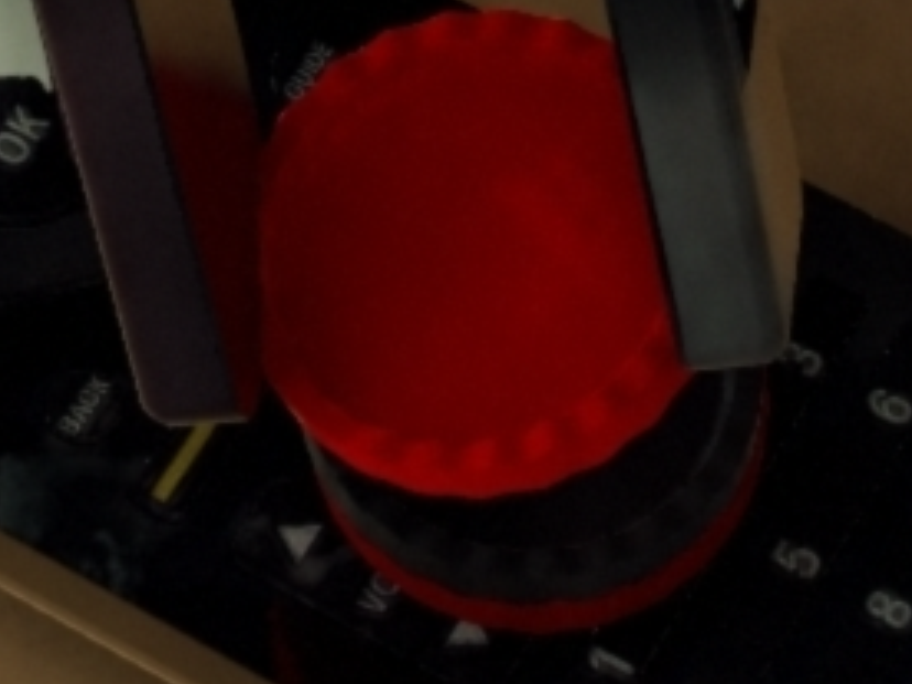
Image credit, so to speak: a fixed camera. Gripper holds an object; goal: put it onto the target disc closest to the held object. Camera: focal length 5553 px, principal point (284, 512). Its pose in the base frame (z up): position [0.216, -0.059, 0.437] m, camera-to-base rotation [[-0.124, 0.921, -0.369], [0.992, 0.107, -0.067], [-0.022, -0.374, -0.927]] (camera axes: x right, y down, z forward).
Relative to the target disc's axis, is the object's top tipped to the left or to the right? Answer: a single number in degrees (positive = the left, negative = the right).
12
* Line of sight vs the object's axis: 23 deg
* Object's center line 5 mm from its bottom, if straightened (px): (490, 237)
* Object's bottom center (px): (489, 268)
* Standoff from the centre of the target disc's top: 17 mm
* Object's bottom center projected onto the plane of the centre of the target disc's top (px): (486, 371)
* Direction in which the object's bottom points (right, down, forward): [0.24, 0.30, 0.92]
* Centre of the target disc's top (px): (531, 358)
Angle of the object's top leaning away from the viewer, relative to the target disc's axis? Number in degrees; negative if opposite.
-5
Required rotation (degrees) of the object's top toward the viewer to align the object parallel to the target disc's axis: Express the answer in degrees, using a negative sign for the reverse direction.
-5
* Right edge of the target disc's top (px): (767, 367)
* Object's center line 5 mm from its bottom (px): (474, 243)
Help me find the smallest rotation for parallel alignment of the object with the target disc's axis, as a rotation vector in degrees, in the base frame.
[-12, -6, 0]
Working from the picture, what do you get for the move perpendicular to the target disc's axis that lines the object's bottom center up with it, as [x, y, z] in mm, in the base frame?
[-1.3, 3.0, 0.0]
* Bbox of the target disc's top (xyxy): [297, 149, 766, 575]
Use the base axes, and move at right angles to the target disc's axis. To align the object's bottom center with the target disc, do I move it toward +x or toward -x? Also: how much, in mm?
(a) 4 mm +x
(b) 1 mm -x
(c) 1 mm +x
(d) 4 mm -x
b
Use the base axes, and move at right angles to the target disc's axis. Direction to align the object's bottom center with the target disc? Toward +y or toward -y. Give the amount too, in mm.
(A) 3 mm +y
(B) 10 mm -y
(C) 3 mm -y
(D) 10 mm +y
A
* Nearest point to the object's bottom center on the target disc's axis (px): (536, 255)
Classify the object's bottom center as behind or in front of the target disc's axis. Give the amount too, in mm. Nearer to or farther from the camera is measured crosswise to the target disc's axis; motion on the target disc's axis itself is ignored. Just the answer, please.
1 mm in front
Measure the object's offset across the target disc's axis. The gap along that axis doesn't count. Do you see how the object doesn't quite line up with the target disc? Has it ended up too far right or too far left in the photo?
It's ended up too far left.
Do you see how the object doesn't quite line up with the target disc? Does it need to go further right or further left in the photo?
It needs to go further right.
